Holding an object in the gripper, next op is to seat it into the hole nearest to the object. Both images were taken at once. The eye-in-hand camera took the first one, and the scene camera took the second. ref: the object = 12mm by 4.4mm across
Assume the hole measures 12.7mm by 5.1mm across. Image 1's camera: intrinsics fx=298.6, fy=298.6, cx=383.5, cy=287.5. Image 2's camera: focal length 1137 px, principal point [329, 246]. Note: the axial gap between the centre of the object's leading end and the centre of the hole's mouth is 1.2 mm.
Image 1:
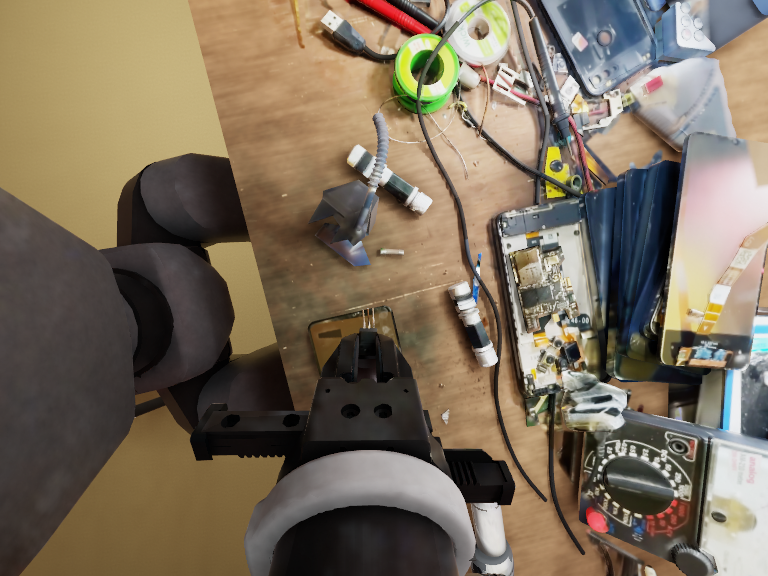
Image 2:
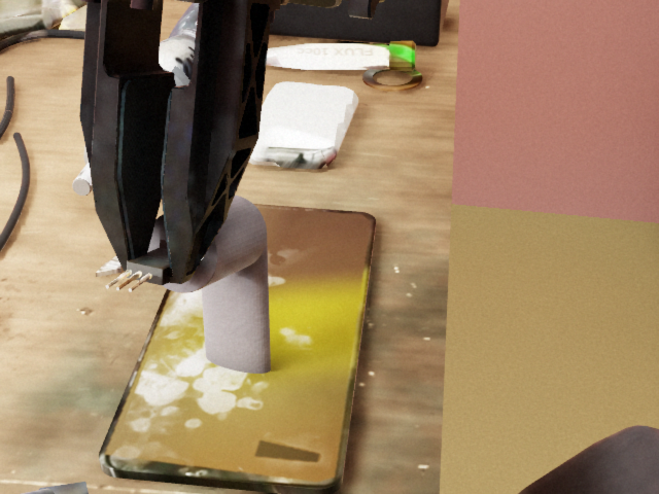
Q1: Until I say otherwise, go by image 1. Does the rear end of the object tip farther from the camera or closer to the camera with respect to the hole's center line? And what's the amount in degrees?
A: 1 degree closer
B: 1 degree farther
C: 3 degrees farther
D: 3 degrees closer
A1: C
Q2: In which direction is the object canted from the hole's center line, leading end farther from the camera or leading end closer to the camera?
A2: Closer
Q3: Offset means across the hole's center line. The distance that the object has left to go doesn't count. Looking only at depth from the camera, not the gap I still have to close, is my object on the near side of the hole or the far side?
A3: It's on the far side.
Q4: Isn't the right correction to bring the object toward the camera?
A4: Yes
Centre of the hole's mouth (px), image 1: [366, 356]
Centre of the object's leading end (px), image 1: [366, 353]
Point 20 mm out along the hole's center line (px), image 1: [366, 329]
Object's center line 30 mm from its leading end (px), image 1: [367, 310]
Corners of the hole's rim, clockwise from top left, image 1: [356, 354], [376, 354], [376, 359], [356, 359]
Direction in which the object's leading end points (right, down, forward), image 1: [-0.05, 0.93, 0.35]
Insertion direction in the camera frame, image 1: [-0.03, 0.91, 0.40]
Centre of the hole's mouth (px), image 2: [179, 252]
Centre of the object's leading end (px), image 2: [177, 259]
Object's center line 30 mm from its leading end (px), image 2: [120, 286]
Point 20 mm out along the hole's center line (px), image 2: [145, 266]
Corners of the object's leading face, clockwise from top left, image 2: [159, 247], [197, 255], [196, 270], [158, 262]
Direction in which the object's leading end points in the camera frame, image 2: [0.35, -0.22, 0.91]
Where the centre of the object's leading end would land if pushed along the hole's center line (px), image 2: [179, 258]
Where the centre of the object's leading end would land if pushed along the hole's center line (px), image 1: [366, 355]
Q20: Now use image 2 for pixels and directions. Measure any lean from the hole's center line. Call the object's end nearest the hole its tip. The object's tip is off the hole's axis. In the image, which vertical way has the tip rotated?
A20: Up
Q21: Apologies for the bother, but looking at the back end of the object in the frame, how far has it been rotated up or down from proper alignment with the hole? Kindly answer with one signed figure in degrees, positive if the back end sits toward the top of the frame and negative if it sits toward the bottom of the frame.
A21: -2°
